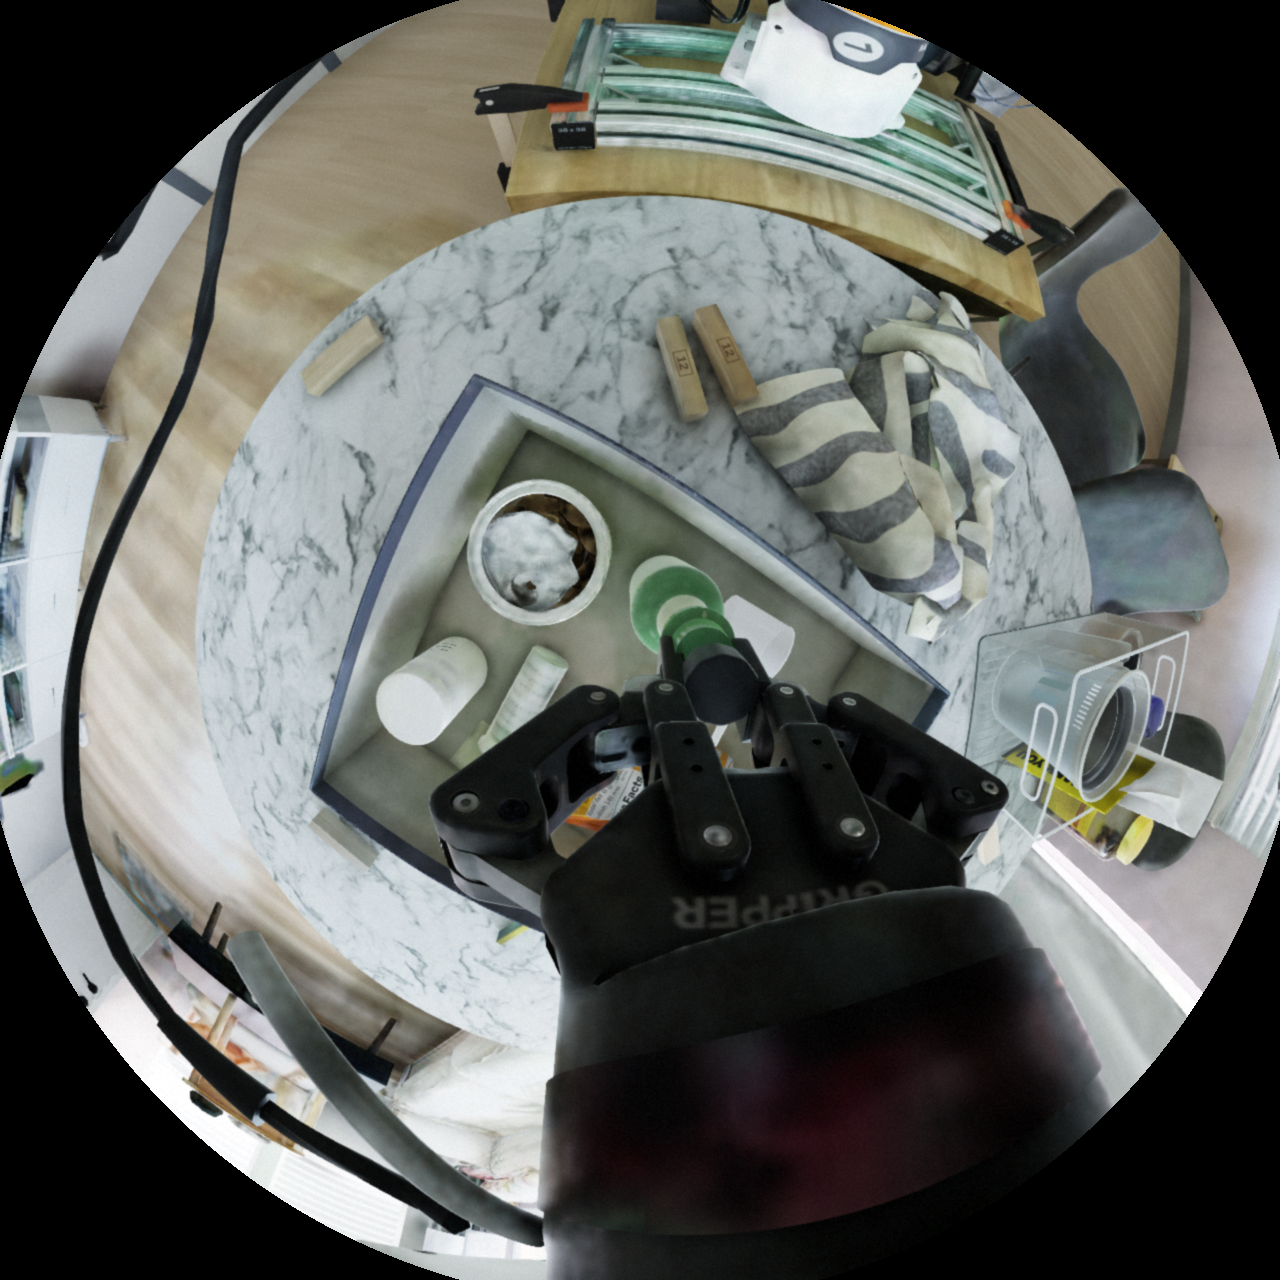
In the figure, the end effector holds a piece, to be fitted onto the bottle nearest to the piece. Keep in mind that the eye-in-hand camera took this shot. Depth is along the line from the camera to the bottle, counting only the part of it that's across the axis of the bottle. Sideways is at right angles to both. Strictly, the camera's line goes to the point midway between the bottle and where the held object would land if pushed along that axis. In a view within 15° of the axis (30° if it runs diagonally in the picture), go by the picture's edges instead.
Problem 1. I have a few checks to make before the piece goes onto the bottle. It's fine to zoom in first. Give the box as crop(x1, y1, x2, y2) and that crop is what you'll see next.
crop(640, 590, 800, 750)
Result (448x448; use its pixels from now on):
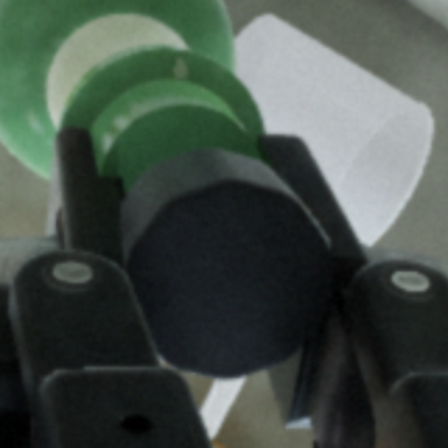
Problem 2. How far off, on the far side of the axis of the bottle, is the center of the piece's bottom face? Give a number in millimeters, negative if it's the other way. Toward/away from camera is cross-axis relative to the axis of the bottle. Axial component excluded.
+5.1
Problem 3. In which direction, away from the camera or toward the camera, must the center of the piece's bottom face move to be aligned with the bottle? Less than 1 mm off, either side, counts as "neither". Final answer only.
toward
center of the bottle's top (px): (182, 187)
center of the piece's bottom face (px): (206, 241)
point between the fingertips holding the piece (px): (171, 195)
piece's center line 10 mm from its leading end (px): (221, 271)
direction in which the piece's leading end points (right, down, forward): [-0.01, -0.24, 0.97]
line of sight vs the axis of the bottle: 18°
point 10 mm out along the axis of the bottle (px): (196, 211)
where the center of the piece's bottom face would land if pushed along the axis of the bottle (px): (197, 225)
